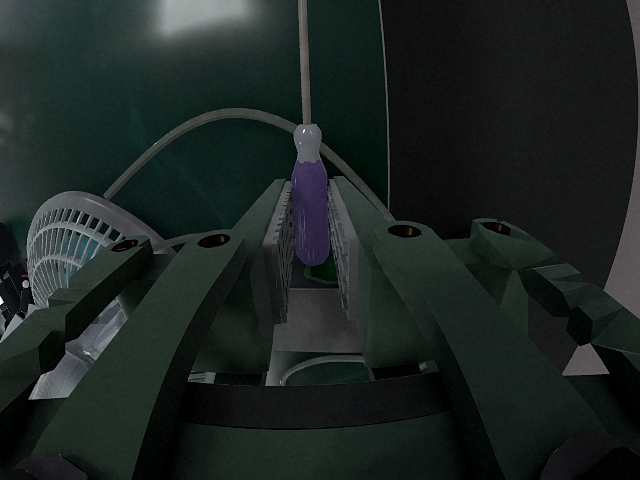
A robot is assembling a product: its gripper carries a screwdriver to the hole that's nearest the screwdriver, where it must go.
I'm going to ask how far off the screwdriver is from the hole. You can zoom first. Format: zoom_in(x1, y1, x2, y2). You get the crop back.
zoom_in(240, 150, 410, 320)
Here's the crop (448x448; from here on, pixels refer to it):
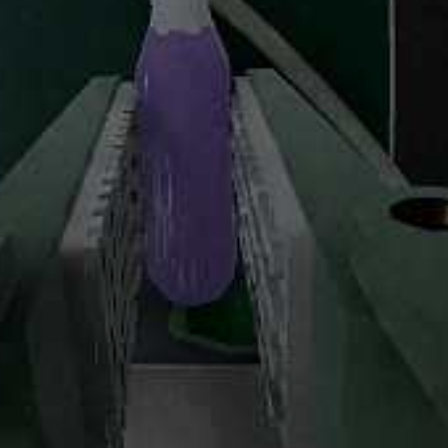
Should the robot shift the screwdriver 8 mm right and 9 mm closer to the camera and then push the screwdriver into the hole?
Not yet. Swing the screwdriver's tail end 6° farther from the camera, pivoting on its leading end. Then make that move, and guide it straight in.
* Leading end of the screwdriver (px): (193, 290)
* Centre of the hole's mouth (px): (243, 313)
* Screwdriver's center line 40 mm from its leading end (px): (183, 73)
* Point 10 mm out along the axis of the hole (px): (241, 260)
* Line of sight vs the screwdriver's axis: 58°
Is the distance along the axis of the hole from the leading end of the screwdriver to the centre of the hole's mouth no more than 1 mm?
Yes
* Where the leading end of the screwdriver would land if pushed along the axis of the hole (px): (194, 294)
